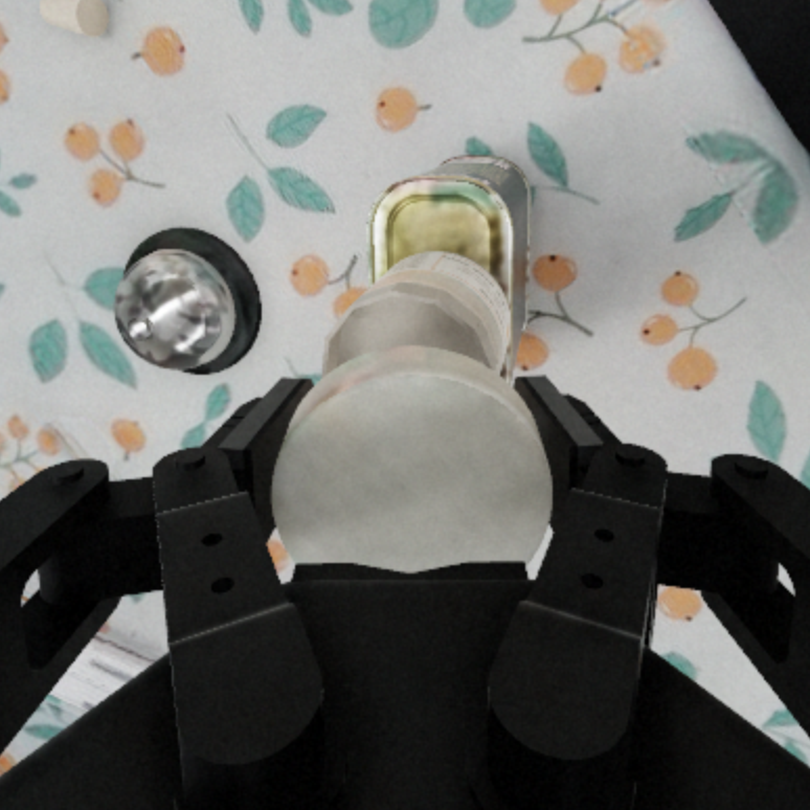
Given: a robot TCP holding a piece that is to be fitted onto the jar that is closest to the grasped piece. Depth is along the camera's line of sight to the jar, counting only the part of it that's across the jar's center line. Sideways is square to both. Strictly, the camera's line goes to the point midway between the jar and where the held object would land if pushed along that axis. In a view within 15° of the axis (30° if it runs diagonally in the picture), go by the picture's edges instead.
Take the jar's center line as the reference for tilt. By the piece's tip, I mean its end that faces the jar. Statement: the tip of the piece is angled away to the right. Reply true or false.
false
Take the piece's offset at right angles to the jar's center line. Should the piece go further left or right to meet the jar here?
left
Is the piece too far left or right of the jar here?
right
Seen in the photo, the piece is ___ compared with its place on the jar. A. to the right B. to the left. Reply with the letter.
A
